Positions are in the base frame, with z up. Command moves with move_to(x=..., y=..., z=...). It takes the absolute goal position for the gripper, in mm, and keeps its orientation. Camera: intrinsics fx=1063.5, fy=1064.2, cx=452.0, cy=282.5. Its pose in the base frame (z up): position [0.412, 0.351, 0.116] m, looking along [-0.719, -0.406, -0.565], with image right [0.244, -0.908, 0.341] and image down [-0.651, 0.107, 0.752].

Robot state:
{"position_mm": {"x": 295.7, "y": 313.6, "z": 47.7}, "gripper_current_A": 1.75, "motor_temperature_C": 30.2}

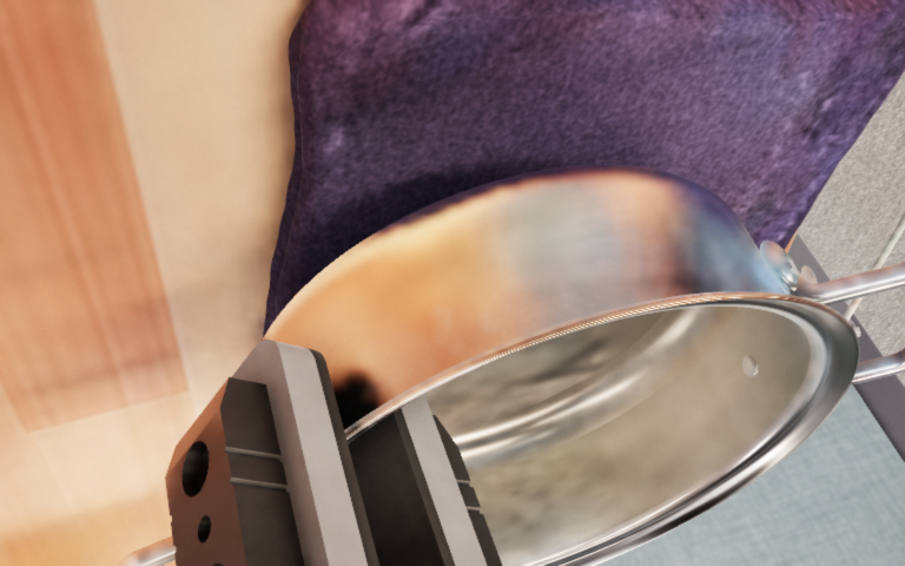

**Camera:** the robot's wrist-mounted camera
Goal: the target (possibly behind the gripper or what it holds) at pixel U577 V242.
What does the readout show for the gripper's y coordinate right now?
313.6
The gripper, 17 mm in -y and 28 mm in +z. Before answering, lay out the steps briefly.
Now at {"x": 295.7, "y": 313.6, "z": 47.7}
Move by {"x": 0.0, "y": -17.0, "z": 28.0}
x: 295.7 + 0.0 = 295.7
y: 313.6 - 17.0 = 296.6
z: 47.7 + 28.0 = 75.7
Answer: move_to(x=295.7, y=296.6, z=75.7)
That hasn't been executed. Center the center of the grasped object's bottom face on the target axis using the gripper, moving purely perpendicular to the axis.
move_to(x=301.2, y=293.8, z=47.7)
